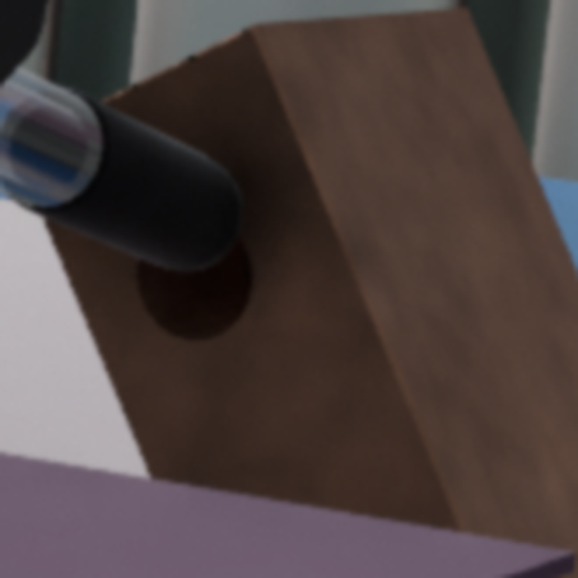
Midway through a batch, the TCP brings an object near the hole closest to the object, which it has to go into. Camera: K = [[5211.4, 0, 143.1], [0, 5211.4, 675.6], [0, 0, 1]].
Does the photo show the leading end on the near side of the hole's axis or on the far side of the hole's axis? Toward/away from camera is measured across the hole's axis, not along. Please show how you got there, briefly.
Leading end at (196, 217), hole at (194, 277)
Gap along the axis ≈ 1.1 mm
Pushed straight in, it lands at (201, 216)
Its miss has a component of 16.8 px to the near side
Scale that way ≈ 11.17 px/mm
Offset = 16.8 / 11.17 = 1.5 mm
Answer: Near side

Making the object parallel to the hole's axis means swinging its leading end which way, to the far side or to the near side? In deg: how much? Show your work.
Leading end at (196, 217)
30 mm back along its center line: (41, 144)
If it were straight, that would be at (26, 243)
The difference has a component of 24.5 px to the near side
At about 11.81 px/mm, that's 24.5 / 11.81 = 2.1 mm
Its back end leans asin(2.1 / 30) = 4° that way, so its leading end points to the far side
Answer: Near side, 4°

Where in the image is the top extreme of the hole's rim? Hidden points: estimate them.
(184, 213)

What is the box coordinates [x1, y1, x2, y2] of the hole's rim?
[137, 213, 251, 340]

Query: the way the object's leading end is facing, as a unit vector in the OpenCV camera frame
[0.40, 0.10, 0.91]
